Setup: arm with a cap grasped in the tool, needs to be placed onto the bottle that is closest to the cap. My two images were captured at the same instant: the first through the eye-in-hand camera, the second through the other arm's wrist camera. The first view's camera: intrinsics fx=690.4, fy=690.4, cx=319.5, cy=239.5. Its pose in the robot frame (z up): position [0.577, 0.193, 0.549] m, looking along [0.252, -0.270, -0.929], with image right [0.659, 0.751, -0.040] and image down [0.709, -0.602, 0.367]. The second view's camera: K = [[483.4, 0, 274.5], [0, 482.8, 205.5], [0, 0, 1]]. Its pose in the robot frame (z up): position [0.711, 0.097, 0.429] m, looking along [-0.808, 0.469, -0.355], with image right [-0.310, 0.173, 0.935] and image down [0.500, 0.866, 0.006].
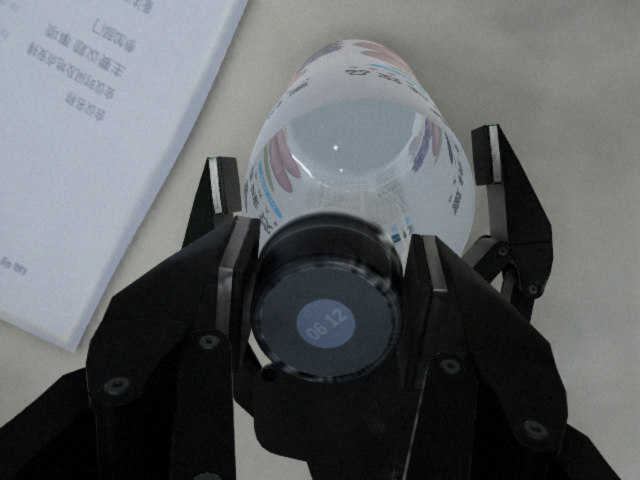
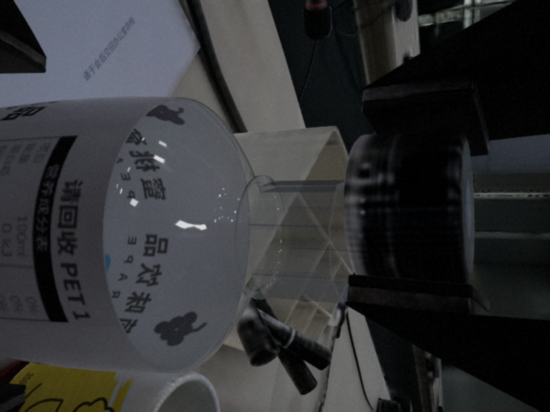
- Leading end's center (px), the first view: (329, 272)
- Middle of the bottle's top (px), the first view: (359, 267)
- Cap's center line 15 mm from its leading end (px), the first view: (327, 310)
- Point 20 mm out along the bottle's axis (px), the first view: (360, 308)
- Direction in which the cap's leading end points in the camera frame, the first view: [0.05, -0.46, 0.89]
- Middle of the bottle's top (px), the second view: (343, 239)
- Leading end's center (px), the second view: (366, 210)
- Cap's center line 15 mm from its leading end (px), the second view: (440, 209)
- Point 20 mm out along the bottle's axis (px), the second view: (443, 242)
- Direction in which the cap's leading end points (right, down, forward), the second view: [-0.90, 0.02, 0.45]
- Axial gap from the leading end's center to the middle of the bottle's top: 4.4 mm
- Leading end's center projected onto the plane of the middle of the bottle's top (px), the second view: (346, 210)
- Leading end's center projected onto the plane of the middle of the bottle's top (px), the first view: (330, 264)

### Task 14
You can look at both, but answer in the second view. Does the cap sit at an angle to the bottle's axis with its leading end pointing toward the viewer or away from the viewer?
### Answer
Away

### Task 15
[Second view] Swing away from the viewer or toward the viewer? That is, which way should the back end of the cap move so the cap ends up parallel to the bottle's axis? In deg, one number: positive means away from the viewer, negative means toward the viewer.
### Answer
6

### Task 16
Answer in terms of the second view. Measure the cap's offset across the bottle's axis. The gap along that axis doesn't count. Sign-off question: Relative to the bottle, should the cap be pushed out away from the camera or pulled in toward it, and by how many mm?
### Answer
In toward the camera, 1.7 mm

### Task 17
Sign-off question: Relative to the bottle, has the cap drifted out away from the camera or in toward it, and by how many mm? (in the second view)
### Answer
Out away from the camera, 1.7 mm
